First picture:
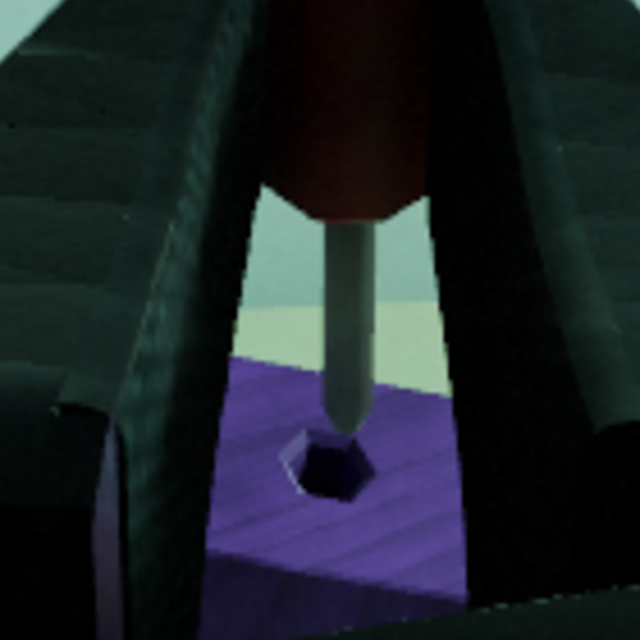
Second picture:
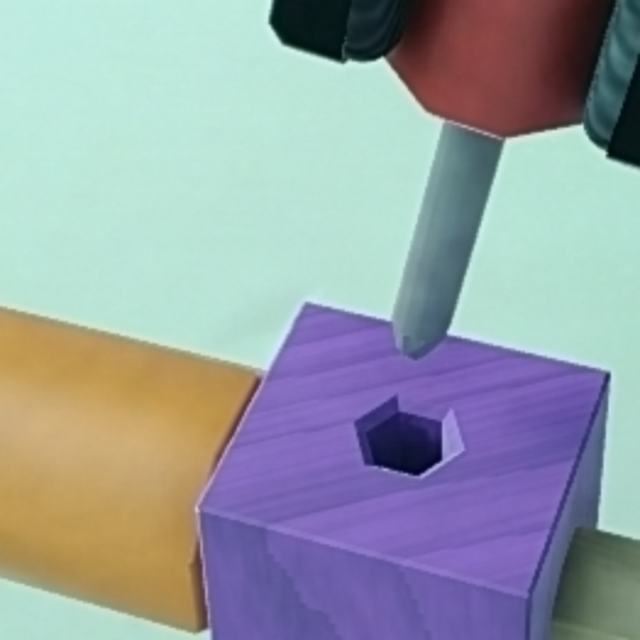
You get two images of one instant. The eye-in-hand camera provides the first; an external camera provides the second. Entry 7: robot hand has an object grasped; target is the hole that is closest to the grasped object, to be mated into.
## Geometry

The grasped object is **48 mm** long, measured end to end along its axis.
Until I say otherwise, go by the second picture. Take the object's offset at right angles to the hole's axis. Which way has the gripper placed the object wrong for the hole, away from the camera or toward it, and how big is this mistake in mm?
Away from the camera, 2.5 mm.
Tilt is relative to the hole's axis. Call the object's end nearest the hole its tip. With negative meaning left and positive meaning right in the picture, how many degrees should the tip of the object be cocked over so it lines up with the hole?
12°
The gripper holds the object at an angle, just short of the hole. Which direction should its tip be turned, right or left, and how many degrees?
Right, 12 degrees
